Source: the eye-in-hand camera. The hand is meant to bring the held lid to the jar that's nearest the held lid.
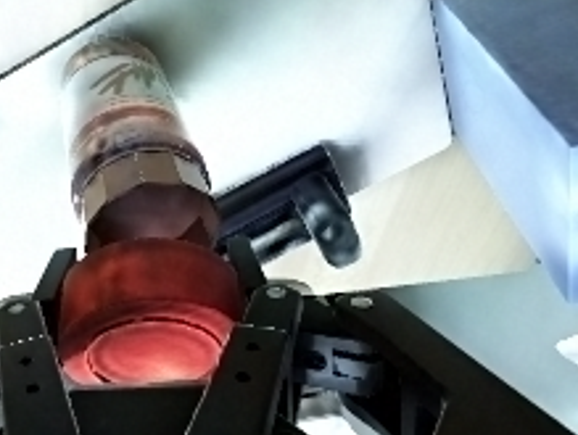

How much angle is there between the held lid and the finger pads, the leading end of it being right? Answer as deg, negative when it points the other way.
-0.7
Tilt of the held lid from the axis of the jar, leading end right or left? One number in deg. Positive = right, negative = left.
9.8
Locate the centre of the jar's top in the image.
(153, 236)
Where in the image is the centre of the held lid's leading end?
(151, 297)
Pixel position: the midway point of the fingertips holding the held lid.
(152, 265)
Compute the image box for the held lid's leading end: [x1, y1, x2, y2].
[61, 236, 241, 345]
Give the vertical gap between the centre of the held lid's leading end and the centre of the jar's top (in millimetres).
23.6 mm
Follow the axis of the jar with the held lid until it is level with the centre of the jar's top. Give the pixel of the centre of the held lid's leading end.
(138, 242)
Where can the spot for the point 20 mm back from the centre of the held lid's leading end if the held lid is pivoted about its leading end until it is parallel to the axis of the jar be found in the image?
(165, 354)
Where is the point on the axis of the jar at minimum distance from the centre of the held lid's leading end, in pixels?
(168, 289)
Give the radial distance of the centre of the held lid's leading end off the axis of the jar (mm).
6.0 mm
